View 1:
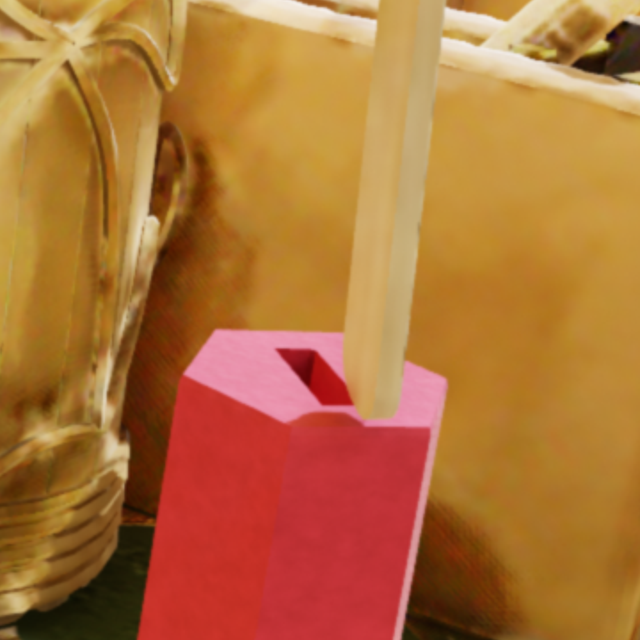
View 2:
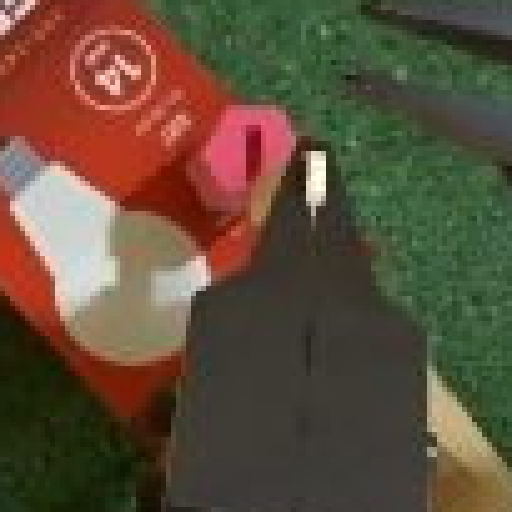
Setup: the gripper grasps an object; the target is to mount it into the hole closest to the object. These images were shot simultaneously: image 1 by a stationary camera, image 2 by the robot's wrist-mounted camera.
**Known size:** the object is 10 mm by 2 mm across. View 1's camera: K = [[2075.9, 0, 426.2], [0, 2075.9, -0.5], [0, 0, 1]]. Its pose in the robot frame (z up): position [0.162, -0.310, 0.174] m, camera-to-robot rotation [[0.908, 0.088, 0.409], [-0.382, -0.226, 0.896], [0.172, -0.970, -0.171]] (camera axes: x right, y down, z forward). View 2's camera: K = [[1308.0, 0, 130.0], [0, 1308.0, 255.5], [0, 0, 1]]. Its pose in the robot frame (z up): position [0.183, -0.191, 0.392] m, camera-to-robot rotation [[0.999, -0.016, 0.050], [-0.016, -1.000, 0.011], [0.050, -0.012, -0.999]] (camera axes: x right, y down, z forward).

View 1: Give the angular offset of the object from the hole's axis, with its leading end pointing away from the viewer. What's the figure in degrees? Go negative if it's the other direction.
5
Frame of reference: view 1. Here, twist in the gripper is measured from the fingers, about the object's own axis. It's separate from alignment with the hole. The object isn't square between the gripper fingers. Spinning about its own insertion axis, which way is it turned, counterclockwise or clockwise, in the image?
counterclockwise
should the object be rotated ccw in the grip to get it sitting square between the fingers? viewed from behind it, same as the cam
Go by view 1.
no
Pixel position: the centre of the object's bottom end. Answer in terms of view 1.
(367, 405)
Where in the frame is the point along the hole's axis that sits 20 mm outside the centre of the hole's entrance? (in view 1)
(360, 132)
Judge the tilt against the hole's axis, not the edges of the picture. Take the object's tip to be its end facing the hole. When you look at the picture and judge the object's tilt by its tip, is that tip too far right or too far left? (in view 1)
The tip is too far right.
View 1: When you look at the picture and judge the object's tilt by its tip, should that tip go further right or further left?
The tip should go further left.
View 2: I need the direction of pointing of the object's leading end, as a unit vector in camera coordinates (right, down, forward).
[0.04, -0.04, 1.00]
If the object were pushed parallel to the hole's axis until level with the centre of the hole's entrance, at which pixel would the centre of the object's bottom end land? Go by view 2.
(254, 199)
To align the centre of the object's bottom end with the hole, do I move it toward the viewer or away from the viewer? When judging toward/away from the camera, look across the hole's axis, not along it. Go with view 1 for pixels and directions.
away
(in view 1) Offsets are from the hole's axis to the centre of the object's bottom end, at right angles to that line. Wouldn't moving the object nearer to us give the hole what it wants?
No
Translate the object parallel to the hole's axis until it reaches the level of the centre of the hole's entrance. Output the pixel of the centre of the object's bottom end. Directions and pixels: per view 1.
(363, 427)
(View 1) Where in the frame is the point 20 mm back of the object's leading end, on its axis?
(395, 151)
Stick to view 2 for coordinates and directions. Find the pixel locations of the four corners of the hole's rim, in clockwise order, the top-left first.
(245, 126), (261, 126), (262, 180), (246, 180)
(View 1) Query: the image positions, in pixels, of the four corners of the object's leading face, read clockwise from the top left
(341, 380), (366, 379), (395, 432), (368, 433)
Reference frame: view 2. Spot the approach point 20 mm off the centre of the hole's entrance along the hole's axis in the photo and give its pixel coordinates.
(268, 144)
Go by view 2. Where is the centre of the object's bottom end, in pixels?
(256, 199)
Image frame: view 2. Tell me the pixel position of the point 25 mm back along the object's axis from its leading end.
(263, 198)
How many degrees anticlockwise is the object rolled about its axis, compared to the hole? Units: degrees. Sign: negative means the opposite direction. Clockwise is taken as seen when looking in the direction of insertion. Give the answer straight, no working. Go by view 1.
-7
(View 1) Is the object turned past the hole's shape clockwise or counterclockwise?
clockwise
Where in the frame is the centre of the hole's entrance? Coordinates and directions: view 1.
(318, 376)
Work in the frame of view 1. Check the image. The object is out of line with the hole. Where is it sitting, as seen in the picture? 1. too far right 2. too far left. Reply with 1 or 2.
1
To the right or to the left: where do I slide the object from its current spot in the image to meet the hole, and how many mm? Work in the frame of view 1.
To the left, 4 mm
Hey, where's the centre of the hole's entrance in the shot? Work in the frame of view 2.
(253, 153)
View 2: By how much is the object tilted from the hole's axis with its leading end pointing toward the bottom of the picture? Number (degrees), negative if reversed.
-3
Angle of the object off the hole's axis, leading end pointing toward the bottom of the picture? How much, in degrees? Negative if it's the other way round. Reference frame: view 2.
-3
